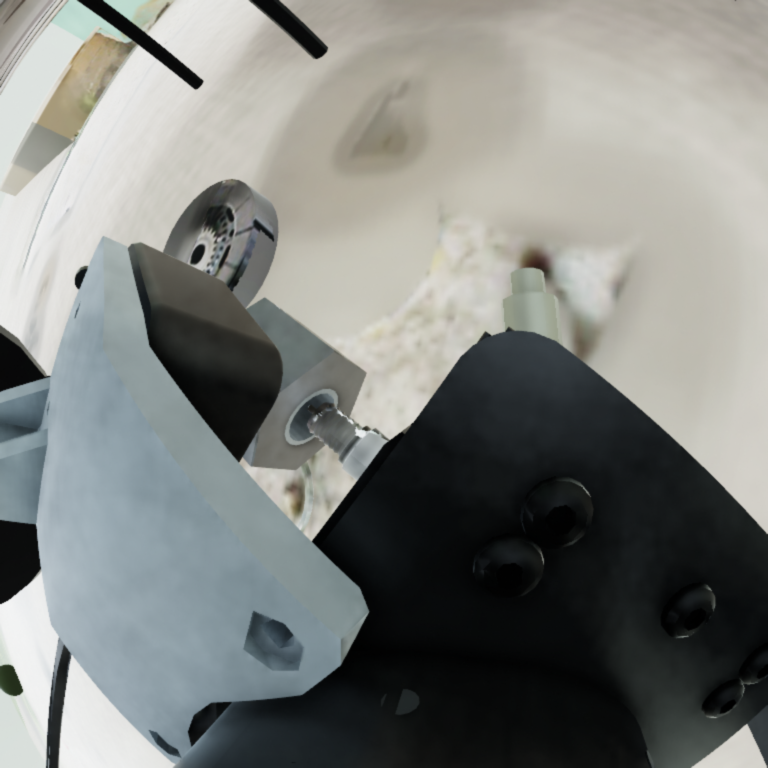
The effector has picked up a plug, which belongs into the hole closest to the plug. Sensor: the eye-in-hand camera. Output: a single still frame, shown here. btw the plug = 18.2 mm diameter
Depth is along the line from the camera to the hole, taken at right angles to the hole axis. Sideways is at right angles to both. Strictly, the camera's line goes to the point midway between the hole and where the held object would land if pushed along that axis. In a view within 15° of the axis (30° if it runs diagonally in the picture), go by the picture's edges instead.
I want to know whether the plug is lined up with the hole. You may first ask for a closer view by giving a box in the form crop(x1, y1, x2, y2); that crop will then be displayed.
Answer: crop(230, 330, 380, 480)
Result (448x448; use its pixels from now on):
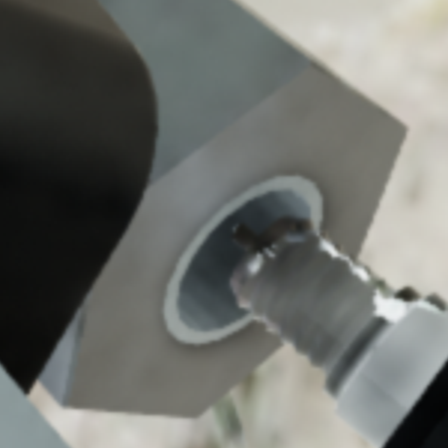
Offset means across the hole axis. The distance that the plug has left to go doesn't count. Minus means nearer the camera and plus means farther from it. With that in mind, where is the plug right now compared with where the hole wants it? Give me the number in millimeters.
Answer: -8.1 mm
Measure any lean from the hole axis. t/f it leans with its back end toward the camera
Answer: false
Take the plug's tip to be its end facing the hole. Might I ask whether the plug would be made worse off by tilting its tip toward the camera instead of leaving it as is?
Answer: Yes
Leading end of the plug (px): (234, 227)
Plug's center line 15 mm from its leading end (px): (328, 307)
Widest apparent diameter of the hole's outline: 175 px
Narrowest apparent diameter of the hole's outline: 86 px
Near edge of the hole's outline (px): (211, 231)
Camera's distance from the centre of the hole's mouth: 14.5 cm
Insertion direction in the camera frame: [-0.73, -0.55, 0.41]
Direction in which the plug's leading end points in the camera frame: [-0.78, -0.60, 0.18]
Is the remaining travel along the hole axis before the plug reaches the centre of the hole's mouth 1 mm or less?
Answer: Yes
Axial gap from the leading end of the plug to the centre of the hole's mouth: 0.02 cm
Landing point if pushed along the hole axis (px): (233, 226)
